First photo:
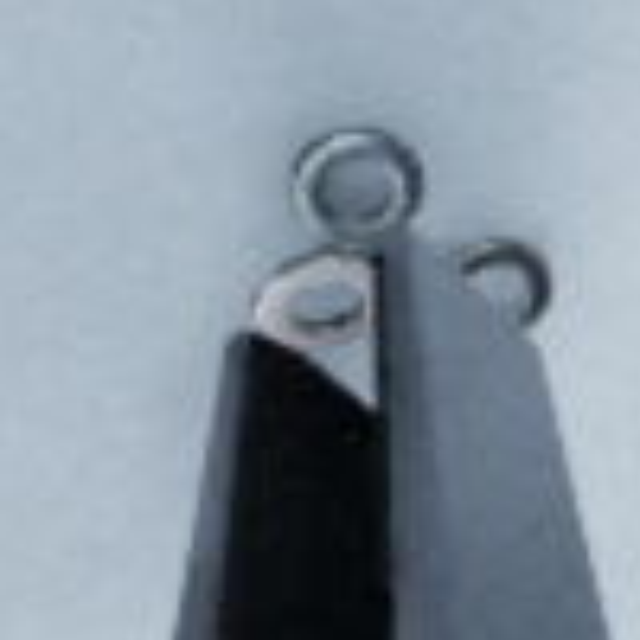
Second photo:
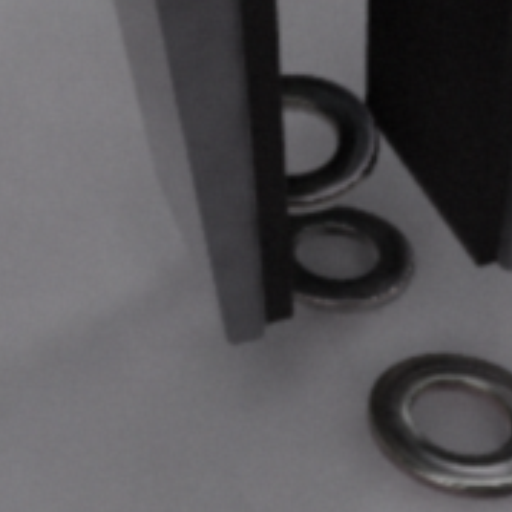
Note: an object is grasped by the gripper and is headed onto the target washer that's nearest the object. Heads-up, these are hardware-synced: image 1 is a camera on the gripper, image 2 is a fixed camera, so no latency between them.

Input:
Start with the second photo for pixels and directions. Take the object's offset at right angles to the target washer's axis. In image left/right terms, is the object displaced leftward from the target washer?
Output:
Yes
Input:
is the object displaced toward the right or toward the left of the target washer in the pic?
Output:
toward the left
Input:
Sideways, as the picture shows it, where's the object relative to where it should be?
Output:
Too far left
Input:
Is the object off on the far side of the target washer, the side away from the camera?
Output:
No
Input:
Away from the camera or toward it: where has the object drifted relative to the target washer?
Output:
Toward it
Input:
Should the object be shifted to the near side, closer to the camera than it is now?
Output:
No
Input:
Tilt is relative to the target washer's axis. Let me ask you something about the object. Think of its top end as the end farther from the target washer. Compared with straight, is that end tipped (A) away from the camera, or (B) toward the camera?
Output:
B
